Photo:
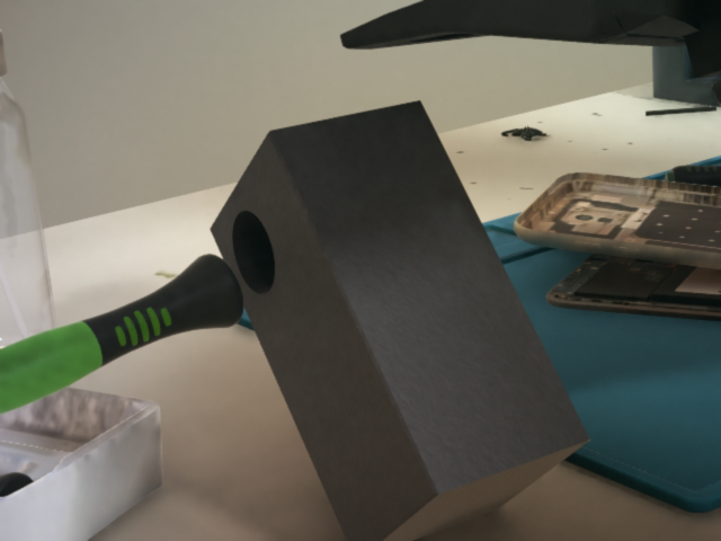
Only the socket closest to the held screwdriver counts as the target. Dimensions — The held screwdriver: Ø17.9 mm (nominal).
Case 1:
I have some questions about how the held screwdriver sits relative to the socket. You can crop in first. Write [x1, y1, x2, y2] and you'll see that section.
[0, 91, 450, 541]
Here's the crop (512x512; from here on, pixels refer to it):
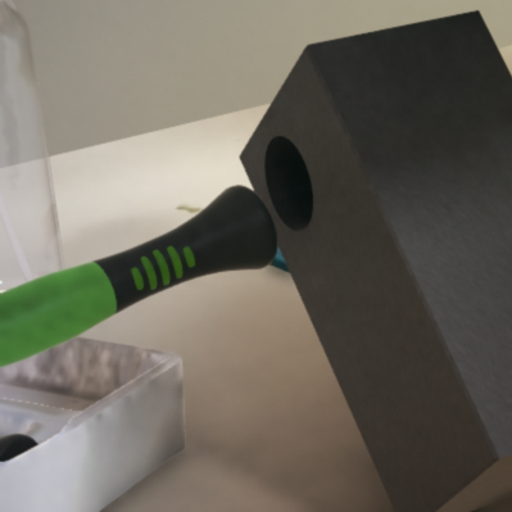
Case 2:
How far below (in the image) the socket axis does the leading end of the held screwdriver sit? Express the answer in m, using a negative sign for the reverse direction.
0.0063
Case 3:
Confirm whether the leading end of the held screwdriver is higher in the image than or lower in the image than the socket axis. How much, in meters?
lower, 0.0063 m
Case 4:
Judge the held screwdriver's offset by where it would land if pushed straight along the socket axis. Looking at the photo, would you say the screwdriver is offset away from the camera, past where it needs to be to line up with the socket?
No
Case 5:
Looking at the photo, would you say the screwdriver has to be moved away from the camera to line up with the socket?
Yes
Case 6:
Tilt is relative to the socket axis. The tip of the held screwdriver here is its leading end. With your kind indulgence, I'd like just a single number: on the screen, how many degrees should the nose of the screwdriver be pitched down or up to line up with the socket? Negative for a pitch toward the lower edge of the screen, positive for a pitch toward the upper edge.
-8°
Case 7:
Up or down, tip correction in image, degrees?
Down 8°
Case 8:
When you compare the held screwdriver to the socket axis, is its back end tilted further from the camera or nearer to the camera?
nearer
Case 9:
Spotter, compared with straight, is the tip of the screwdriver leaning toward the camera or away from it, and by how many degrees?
Away from the camera, 2°
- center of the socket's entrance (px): (288, 183)
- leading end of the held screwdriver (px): (258, 222)
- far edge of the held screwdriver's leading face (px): (240, 226)
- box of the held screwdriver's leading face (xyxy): [234, 182, 283, 261]
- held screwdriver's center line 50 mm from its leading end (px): (42, 313)
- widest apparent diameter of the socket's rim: 98 px
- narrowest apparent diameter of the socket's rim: 43 px
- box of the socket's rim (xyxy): [264, 136, 313, 231]
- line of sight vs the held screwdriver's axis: 63°
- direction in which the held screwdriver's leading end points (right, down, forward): [0.78, -0.34, 0.53]
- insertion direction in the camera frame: [0.84, -0.22, 0.50]
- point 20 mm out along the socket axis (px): (203, 204)
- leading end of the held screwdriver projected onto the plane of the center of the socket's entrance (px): (303, 210)
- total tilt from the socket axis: 8°
